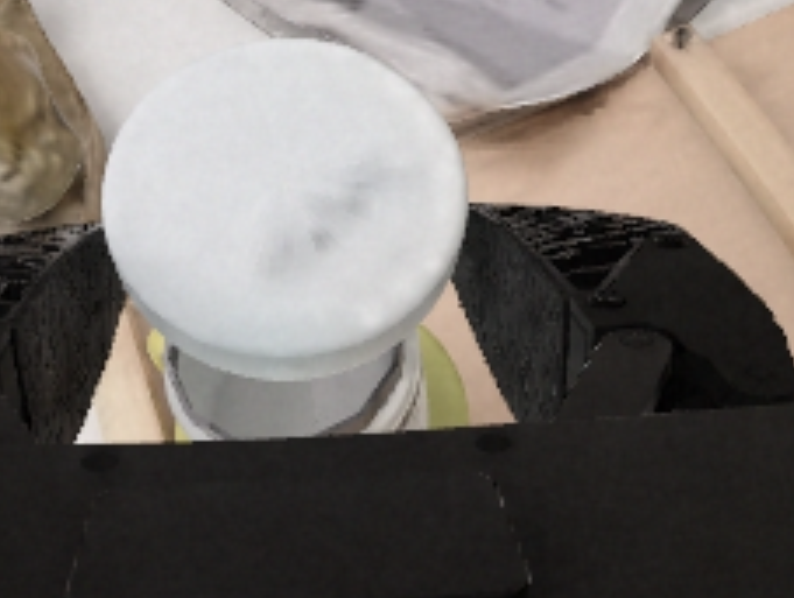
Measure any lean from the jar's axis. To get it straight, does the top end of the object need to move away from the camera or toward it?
Away
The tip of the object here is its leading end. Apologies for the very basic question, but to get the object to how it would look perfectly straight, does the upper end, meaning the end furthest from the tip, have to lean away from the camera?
Yes
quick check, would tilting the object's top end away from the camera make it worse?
no
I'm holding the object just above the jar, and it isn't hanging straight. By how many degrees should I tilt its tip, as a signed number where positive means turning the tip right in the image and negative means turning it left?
7°
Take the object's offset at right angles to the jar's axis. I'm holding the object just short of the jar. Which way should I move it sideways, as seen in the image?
Left.
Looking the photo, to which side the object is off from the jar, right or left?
Right
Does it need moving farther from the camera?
Yes.
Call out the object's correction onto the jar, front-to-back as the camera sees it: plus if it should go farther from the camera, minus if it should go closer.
+5 mm
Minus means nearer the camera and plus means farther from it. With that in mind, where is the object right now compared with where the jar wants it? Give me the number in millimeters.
-5 mm
